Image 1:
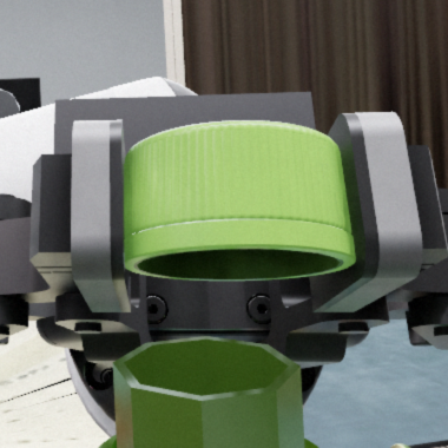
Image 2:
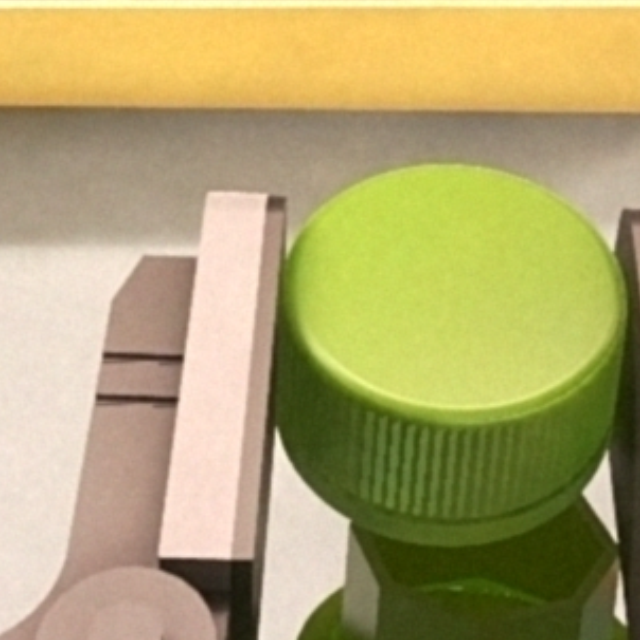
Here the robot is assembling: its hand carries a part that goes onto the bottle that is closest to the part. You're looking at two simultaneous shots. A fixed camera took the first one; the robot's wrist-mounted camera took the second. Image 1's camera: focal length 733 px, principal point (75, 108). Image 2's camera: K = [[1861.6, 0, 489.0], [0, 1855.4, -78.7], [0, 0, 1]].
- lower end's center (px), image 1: (235, 266)
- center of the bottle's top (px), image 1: (203, 364)
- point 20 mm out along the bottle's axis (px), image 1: (196, 216)
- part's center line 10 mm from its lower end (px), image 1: (231, 193)
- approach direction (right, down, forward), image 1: [0.05, 1.00, -0.01]
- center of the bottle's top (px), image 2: (485, 537)
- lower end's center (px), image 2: (444, 401)
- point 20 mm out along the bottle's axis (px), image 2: (505, 341)
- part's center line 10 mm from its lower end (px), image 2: (451, 326)
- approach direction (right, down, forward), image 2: [-0.09, 0.96, 0.27]
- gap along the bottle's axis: 13.3 mm
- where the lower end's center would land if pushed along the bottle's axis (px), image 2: (432, 529)
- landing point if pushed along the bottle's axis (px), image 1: (241, 365)
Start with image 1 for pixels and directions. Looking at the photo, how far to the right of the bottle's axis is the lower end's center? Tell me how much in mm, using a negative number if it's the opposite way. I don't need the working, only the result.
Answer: 4.9
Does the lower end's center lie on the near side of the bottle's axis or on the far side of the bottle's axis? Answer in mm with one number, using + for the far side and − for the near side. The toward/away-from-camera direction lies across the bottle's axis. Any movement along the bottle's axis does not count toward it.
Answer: -0.4
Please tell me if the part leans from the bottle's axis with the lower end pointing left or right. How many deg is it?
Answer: 0°
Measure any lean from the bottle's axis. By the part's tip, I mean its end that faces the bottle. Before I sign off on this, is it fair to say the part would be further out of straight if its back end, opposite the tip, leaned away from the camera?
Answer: Yes
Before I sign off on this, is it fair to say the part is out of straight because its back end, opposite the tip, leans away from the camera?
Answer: Yes
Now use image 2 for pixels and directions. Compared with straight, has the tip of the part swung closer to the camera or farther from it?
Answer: farther
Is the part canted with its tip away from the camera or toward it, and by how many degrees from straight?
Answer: Tip away from the camera, 21°
